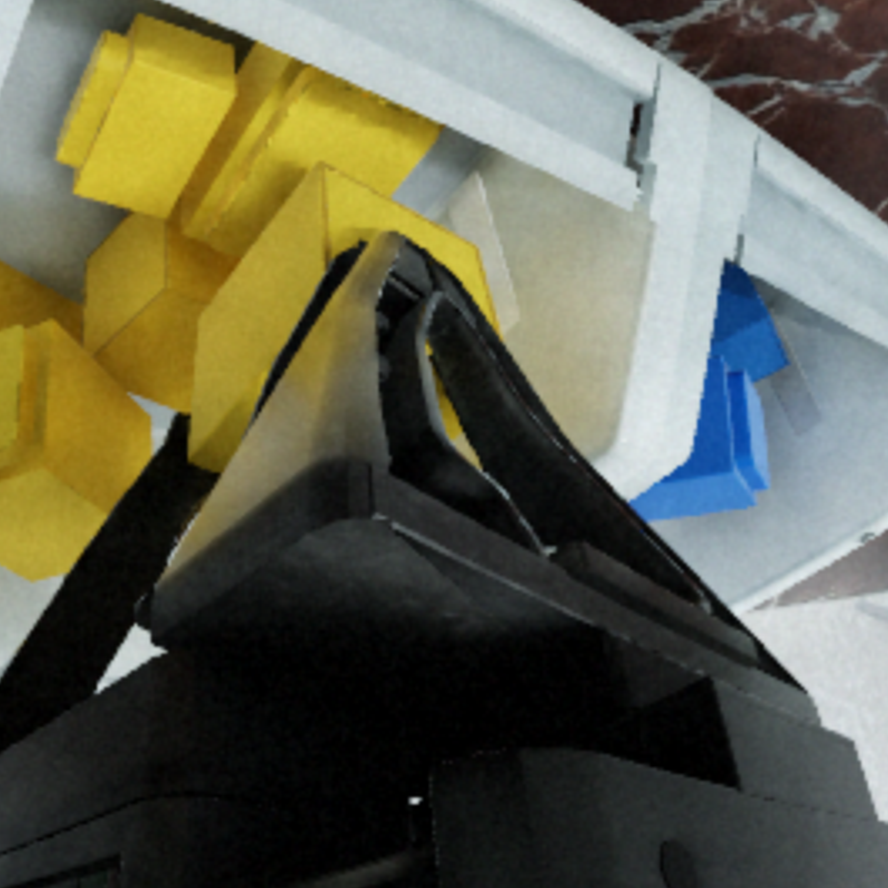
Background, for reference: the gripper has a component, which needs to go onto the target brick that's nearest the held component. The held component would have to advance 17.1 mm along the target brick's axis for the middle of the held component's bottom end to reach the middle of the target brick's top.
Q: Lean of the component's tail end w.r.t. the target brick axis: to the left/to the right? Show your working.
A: Leading end at (334, 282)
10 mm back along its center line: (337, 322)
If it were straight, that would be at (343, 328)
The difference has a component of 4.3 px to the left
At about 6.21 px/mm, that's 4.3 / 6.21 = 0.7 mm
Its tail end leans asin(0.7 / 10) = 4° that way, so its leading end points to the right
So: Left
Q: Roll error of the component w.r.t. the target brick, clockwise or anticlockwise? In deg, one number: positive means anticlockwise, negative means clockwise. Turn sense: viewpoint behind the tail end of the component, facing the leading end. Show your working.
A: Across its leading end, its midline runs from (253, 243) to (409, 318)
Matched to the target brick, that would run from (249, 248) to (413, 313)
So it's rolled about 4° clockwise
So: -4
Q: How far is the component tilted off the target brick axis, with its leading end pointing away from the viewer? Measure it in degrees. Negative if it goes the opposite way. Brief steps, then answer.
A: If it were straight, the component would be seen about 49° from end-on
It's seen about 40° from end-on
Its tail end leans 49 - 40 = 9° toward the viewer, so its leading end points away from the viewer
So: 9
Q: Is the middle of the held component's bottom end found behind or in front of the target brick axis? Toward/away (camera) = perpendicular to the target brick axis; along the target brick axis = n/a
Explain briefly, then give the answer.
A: Leading end at (334, 282), target brick at (318, 189)
Gap along the axis ≈ 17.1 mm
Pushed straight on, it lands at (322, 212)
Its miss has a component of 22.8 px away from the viewer
Scale that way ≈ 4.01 px/mm
Offset = 22.8 / 4.01 = 5.7 mm
So: Behind
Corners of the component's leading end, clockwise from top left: (318, 158), (478, 246), (348, 382), (198, 317)
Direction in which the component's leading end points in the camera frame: [-0.11, -0.70, 0.71]
